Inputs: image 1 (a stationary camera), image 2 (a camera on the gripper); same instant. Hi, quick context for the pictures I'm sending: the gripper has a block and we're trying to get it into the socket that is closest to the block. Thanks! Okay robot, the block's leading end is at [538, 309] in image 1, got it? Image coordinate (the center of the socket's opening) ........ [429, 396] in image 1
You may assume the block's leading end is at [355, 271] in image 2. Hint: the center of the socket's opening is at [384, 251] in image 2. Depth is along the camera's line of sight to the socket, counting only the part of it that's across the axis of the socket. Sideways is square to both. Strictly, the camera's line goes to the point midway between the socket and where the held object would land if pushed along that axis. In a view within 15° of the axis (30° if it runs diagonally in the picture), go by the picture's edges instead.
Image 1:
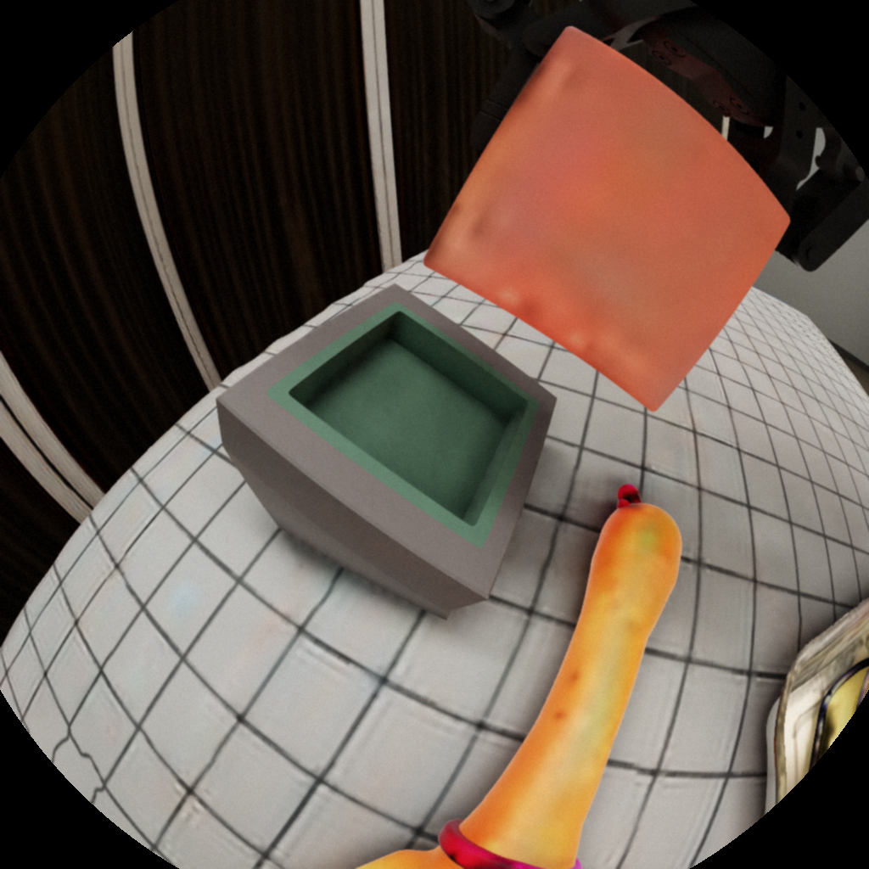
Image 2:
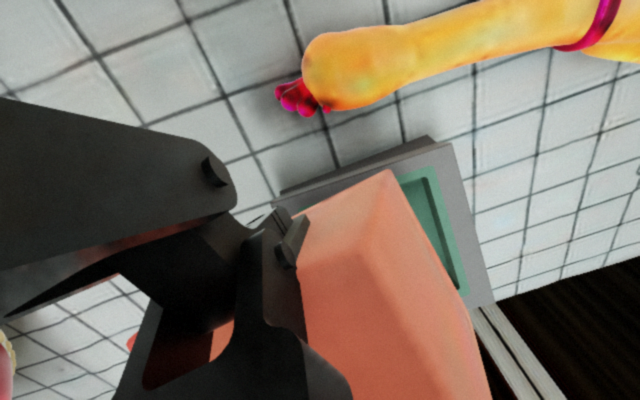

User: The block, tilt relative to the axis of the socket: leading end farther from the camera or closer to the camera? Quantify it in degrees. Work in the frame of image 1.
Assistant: 14° closer

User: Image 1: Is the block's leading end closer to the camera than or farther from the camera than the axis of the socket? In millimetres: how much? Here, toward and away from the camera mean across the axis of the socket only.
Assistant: 15.0 mm farther

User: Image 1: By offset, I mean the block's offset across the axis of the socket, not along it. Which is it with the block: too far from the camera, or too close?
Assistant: Too far from the camera, 15.0 mm.

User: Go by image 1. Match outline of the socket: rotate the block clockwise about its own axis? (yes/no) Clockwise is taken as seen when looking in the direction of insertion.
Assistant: Yes

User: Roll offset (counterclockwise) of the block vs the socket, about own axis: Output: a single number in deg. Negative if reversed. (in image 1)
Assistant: 11

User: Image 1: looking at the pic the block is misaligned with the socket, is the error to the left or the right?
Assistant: to the right
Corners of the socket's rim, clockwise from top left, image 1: [286, 392], [399, 310], [528, 402], [474, 529]
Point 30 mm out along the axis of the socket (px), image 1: [468, 335]
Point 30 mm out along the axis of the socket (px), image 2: [392, 273]
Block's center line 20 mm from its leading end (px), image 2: [346, 299]
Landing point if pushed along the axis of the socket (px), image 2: [352, 239]
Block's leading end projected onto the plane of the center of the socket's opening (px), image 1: [472, 395]
